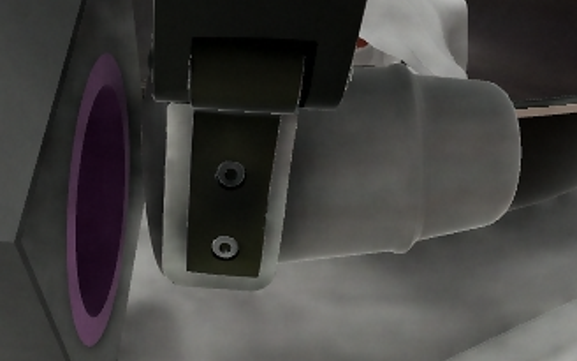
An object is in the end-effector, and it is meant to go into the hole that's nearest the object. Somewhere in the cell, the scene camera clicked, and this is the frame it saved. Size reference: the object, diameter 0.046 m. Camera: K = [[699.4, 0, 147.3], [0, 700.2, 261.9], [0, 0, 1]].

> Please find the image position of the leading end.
(162, 175)
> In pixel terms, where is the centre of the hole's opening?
(104, 202)
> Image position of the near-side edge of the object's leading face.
(141, 171)
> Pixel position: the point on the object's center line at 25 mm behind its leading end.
(276, 167)
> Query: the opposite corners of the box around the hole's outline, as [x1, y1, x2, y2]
[75, 84, 124, 317]
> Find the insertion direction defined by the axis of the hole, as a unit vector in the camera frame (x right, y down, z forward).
[-0.99, -0.08, 0.13]
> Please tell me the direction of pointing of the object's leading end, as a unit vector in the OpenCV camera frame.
[-0.98, 0.04, 0.19]
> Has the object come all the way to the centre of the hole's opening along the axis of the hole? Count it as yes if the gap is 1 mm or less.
No
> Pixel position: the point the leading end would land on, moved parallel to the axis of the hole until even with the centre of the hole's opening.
(117, 172)
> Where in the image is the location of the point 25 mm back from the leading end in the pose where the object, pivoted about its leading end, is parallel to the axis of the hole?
(276, 182)
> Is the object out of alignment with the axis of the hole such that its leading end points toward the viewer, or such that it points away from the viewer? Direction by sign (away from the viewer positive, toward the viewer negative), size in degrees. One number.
3
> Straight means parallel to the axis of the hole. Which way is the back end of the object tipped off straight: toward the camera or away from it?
The back end is tipped toward the camera.
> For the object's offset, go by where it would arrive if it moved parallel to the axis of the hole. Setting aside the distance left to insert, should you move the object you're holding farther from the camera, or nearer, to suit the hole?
Nearer
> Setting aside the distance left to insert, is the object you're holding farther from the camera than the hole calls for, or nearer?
Farther
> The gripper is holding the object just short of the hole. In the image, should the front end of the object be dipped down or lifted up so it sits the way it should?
up
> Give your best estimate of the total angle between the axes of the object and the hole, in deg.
8
